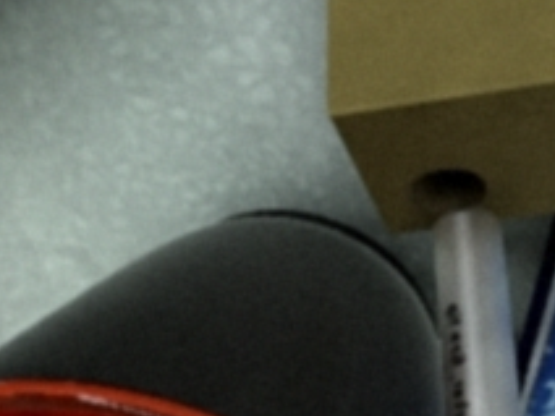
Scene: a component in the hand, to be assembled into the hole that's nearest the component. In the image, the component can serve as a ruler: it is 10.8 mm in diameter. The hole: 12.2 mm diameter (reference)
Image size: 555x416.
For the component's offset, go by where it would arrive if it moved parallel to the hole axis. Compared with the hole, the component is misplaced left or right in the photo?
Right
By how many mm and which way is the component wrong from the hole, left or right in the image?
2.6 mm right
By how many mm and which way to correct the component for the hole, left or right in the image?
2.6 mm left
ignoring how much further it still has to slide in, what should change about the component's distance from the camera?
make it closer
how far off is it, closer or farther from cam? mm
farther, 5.4 mm
